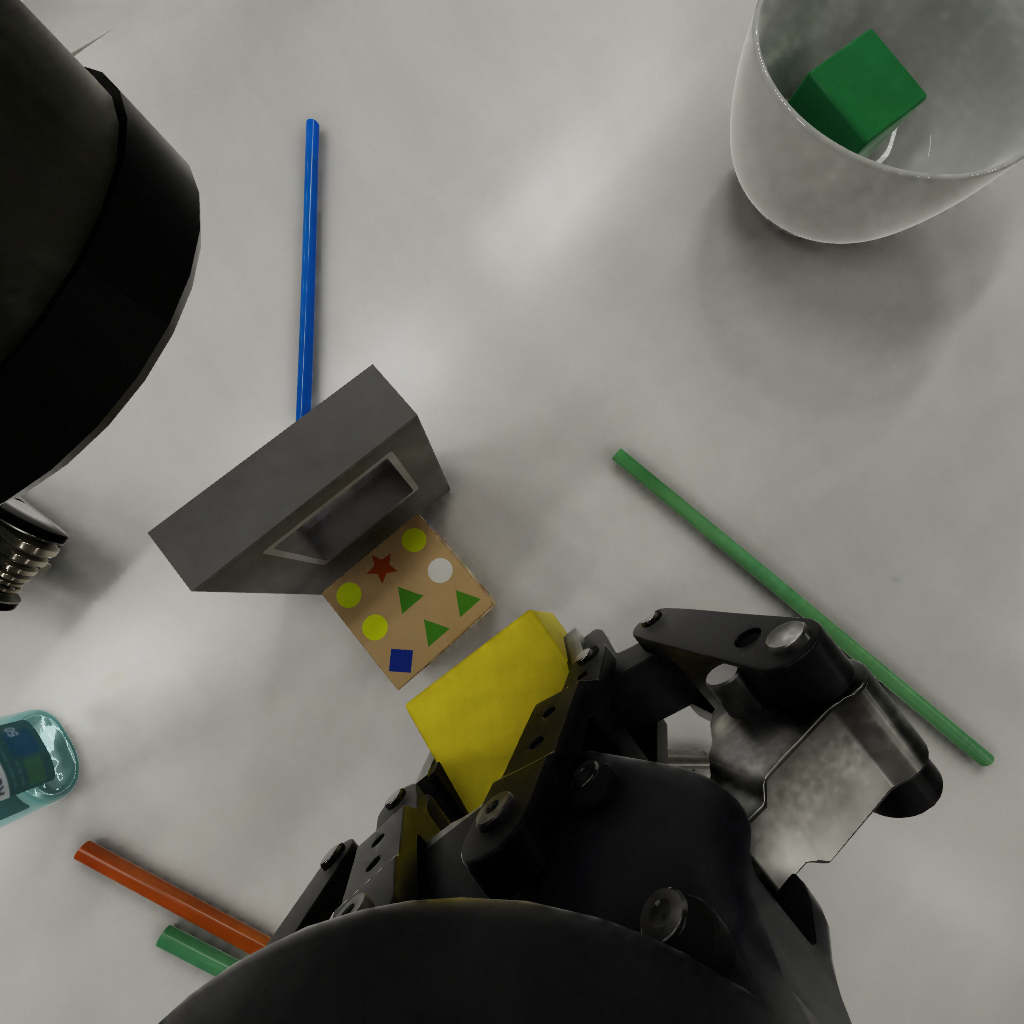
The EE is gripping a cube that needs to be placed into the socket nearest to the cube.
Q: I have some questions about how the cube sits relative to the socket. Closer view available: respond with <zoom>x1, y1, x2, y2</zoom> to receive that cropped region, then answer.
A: <zoom>160, 280, 690, 810</zoom>
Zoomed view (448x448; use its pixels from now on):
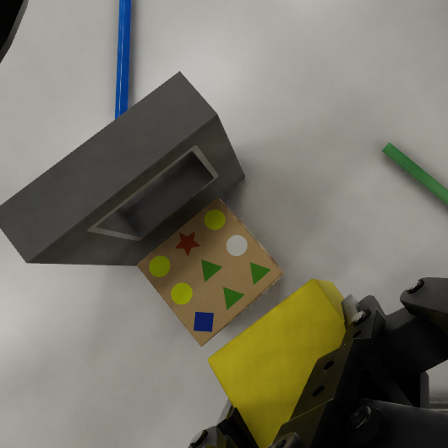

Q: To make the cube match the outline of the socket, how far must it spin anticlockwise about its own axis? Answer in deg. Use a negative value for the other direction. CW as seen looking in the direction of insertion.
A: -9.1

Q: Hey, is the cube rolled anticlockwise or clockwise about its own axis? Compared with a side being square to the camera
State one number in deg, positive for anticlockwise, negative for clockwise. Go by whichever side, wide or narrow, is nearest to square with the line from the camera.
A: 14.3

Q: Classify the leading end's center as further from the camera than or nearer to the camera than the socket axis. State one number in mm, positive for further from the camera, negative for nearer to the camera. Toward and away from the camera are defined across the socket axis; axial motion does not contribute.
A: -18

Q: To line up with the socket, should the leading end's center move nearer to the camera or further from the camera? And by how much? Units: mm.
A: Further, 18 mm

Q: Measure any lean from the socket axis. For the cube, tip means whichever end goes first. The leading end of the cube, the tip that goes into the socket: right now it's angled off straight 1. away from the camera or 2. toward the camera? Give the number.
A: 1

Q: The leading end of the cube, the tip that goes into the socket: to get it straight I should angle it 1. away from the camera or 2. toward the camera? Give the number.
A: 2

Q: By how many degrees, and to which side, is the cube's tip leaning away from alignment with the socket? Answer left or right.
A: 6.6 degrees, right

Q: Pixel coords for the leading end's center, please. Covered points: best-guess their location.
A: [277, 314]

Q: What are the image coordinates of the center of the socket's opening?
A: [163, 198]

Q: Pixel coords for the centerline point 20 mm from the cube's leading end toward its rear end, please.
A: [304, 356]

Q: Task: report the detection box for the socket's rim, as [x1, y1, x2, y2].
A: [95, 150, 214, 237]

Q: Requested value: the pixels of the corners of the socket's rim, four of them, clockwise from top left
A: [95, 227], [192, 150], [214, 178], [141, 237]

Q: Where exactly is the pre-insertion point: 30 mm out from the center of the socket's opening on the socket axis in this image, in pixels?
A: [202, 245]

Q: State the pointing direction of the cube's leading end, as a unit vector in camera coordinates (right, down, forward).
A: [-0.57, -0.76, 0.31]

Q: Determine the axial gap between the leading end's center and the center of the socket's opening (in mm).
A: 76 mm

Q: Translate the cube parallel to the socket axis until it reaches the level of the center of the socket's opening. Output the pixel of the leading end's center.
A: [165, 180]
